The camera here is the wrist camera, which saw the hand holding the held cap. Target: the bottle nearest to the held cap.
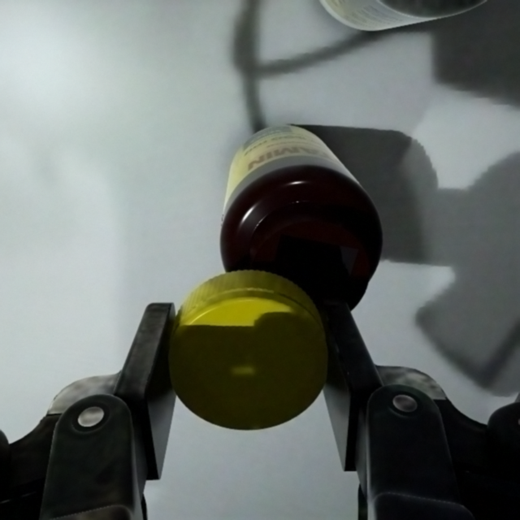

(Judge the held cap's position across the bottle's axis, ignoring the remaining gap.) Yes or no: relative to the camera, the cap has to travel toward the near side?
Yes
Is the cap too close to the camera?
No.
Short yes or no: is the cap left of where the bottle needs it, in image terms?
Yes
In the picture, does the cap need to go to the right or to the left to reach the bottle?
It needs to go to the right.
